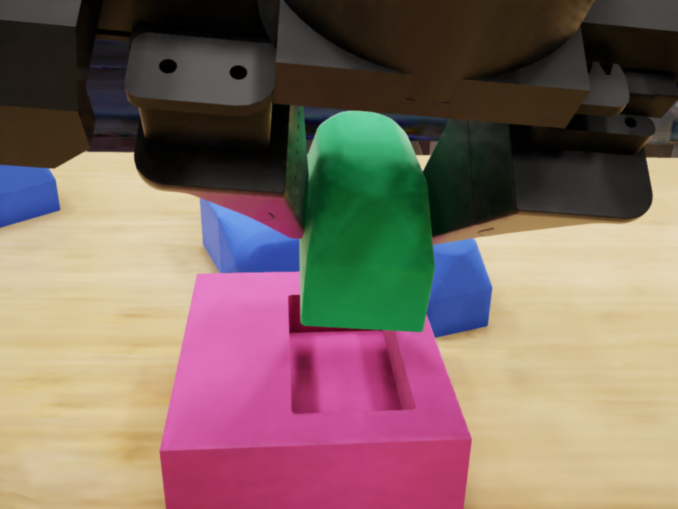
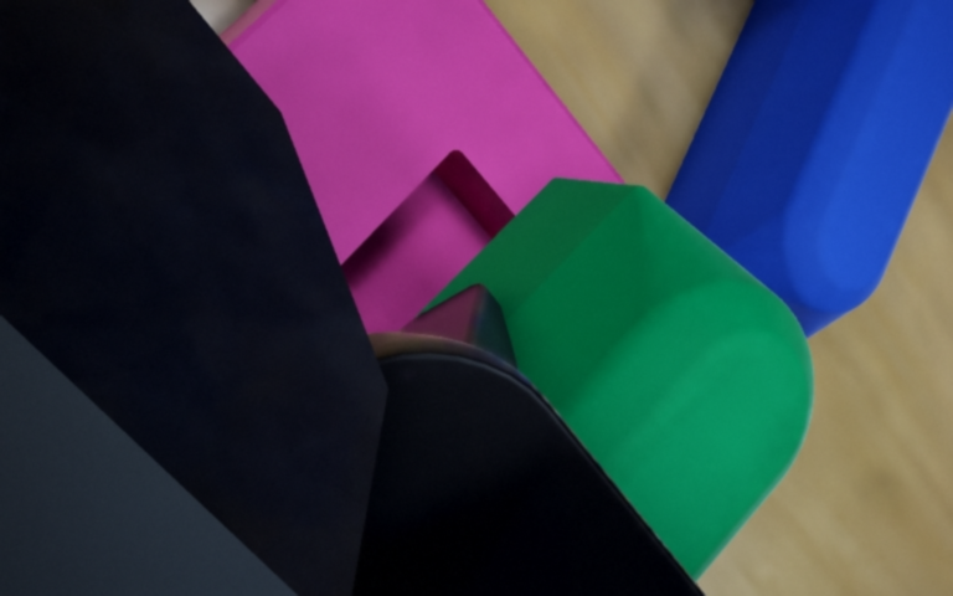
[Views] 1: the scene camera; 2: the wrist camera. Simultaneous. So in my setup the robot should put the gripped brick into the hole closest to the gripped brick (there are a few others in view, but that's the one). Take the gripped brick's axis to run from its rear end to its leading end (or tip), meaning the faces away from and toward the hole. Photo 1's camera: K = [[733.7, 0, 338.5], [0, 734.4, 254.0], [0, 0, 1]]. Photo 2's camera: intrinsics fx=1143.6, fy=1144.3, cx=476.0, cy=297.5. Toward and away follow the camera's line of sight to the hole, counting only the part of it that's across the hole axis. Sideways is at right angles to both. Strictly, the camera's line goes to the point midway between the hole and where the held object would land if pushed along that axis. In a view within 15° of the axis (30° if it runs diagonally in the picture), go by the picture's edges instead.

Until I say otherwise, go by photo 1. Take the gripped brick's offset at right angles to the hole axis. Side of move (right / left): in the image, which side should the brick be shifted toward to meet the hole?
Left
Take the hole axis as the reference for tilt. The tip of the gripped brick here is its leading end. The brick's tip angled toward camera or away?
away
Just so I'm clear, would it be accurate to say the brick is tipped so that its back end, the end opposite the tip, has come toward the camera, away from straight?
Yes
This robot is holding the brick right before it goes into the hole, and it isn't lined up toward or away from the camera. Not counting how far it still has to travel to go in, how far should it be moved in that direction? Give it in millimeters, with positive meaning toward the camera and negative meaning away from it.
-2 mm
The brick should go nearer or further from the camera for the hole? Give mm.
Further, 2 mm.
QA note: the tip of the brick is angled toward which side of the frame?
Left
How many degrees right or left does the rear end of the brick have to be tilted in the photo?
4.9° left.
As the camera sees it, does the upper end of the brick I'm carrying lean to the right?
Yes
